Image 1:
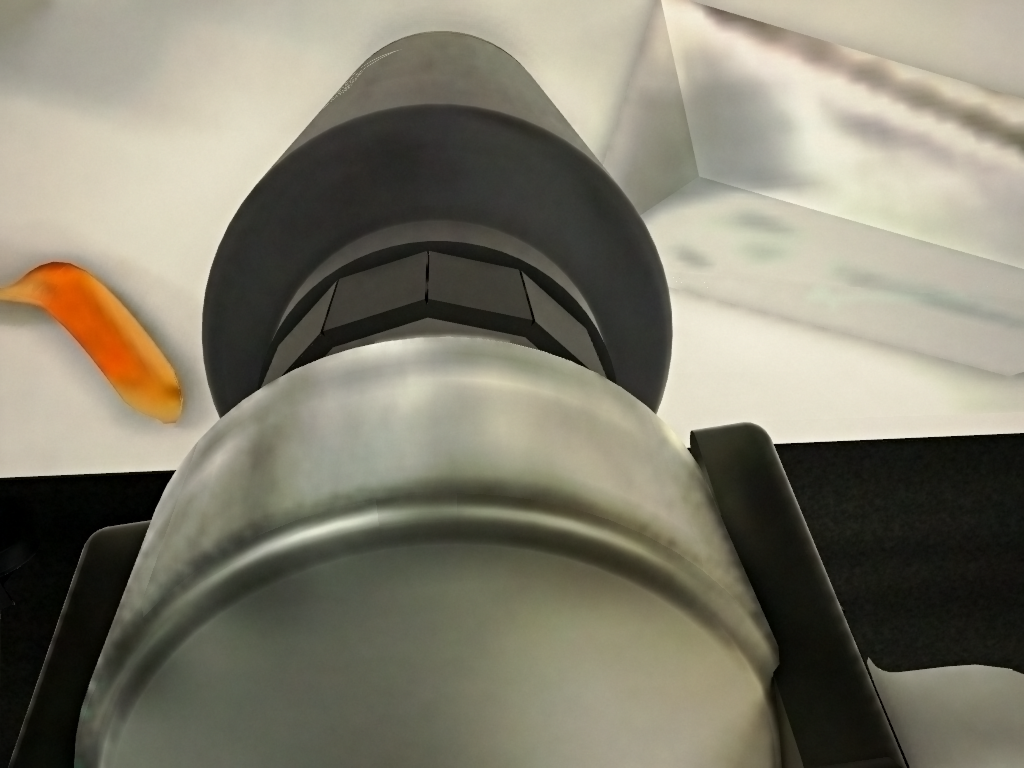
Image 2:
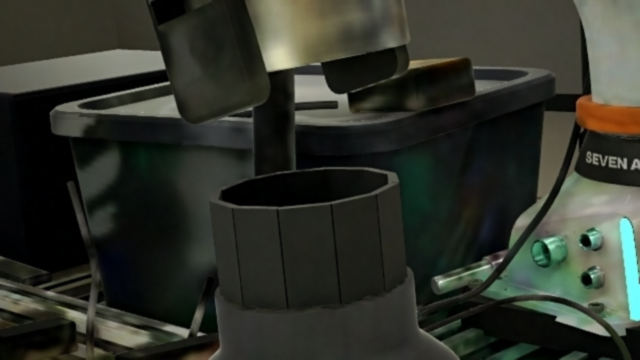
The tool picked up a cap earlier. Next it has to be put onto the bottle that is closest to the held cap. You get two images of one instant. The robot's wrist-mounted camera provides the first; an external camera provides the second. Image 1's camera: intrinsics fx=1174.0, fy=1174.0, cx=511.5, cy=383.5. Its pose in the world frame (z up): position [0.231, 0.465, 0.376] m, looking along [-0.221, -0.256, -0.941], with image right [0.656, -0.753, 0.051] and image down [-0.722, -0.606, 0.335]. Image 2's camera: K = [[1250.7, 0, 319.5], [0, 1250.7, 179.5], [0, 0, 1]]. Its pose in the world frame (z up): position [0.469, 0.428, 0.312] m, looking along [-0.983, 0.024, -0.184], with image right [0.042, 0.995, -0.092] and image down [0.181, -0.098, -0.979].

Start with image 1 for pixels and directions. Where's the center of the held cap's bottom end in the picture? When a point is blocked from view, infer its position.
[440, 601]

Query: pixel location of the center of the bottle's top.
[438, 494]

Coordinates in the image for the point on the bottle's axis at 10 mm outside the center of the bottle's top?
[437, 536]

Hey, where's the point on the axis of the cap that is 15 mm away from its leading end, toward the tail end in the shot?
[444, 722]

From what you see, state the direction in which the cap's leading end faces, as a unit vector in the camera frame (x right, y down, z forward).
[-0.08, -0.44, 0.90]

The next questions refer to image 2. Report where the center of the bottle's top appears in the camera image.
[304, 185]

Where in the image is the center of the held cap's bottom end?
[299, 63]

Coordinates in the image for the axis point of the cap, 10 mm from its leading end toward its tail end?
[291, 18]

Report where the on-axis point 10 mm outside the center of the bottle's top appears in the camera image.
[300, 142]

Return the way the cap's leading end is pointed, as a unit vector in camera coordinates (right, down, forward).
[0.19, 0.98, 0.12]

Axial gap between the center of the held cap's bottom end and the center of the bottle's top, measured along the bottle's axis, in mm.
28.1 mm

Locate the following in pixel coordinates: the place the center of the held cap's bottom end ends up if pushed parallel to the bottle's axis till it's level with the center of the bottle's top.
[311, 187]

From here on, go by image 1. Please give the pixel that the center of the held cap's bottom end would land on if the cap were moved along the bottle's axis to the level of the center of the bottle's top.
[442, 469]

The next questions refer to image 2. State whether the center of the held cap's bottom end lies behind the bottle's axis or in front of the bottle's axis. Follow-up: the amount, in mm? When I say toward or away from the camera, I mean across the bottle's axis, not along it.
in front, 2.6 mm

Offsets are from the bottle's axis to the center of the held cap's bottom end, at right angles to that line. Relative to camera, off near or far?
Near

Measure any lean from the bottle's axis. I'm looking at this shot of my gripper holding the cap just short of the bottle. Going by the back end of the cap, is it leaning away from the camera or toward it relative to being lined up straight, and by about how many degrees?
Away from the camera, 4°

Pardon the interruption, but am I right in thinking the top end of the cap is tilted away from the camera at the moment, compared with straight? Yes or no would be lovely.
Yes

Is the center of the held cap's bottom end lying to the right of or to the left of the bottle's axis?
right

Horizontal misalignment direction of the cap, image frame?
right

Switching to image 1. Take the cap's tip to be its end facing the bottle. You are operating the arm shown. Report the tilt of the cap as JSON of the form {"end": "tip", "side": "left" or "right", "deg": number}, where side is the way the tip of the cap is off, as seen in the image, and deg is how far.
{"end": "tip", "side": "left", "deg": 2}

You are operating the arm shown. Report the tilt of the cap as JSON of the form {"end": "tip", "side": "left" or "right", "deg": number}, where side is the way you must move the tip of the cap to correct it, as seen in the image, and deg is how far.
{"end": "tip", "side": "right", "deg": 2}

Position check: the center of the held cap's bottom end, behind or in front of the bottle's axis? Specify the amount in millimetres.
in front, 3.0 mm

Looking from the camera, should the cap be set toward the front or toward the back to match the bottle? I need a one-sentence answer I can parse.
It should be set toward the back.
